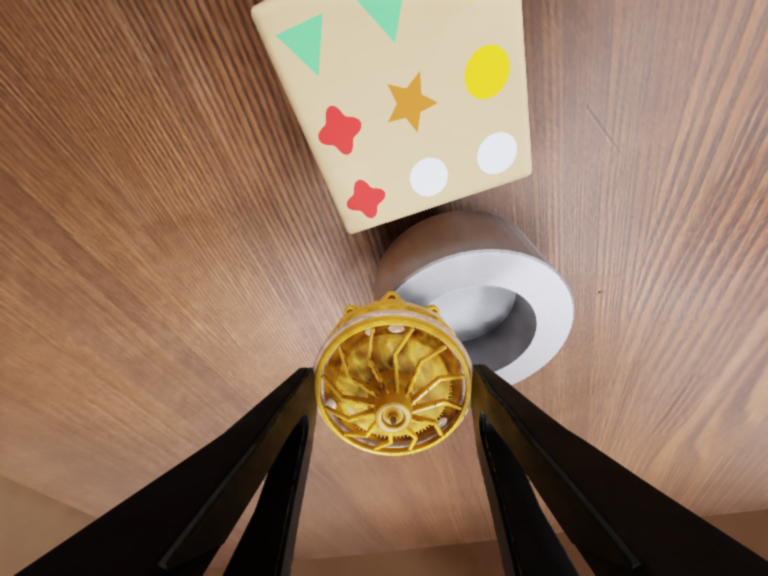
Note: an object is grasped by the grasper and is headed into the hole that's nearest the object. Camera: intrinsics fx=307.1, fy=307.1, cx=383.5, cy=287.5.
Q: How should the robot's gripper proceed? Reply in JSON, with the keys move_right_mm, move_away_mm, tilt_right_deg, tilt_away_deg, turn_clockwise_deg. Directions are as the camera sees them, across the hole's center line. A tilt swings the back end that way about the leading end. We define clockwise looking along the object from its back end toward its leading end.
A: {"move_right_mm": 32.1, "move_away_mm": 9.2, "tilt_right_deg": -3, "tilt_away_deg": 19, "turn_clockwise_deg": 0}
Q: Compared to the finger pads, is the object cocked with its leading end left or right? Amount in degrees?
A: 0°
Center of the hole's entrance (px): (471, 337)
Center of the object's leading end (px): (391, 353)
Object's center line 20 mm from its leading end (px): (392, 383)
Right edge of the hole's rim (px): (536, 326)
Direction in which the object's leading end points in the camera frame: [0.01, -0.28, 0.96]
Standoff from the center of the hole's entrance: 10.0 mm
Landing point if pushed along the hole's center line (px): (390, 335)
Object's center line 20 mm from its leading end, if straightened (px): (393, 399)
